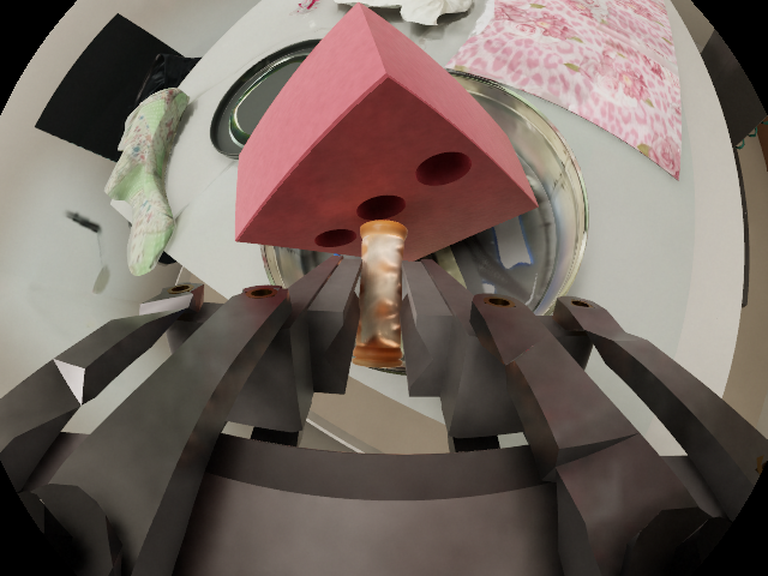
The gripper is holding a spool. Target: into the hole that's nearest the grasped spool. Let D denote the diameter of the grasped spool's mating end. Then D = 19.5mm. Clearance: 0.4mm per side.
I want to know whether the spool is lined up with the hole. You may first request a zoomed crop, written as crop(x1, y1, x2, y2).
crop(250, 120, 540, 410)
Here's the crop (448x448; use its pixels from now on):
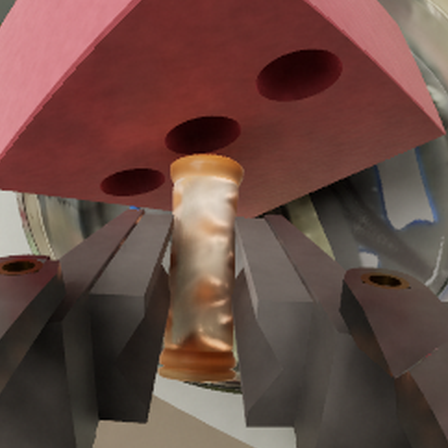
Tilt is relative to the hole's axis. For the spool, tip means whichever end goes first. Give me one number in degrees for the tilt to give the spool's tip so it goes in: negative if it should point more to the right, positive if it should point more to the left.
+13°
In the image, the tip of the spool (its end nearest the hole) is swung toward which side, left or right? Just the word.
right
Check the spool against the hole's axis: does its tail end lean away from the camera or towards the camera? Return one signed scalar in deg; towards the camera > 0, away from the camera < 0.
-3
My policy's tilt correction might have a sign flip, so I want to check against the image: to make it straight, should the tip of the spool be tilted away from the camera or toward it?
The tip should be tilted away from the camera.
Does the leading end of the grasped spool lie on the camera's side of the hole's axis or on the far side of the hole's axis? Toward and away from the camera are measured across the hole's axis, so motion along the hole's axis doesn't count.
far side
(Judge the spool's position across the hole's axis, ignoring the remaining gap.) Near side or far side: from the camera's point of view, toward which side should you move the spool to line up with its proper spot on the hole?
Near side
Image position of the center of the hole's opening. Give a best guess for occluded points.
(203,136)
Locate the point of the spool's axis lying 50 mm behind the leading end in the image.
(198,357)
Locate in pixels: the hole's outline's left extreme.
(164,144)
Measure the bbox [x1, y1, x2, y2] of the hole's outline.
[164, 116, 241, 154]
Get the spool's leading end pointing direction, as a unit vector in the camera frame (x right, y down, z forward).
[0.05, -0.99, 0.15]
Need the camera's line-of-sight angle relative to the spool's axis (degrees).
69°
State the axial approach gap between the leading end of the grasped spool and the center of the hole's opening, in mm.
6.0 mm
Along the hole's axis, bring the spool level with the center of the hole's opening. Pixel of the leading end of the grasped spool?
(203,147)
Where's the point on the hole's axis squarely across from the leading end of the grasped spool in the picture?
(207,156)
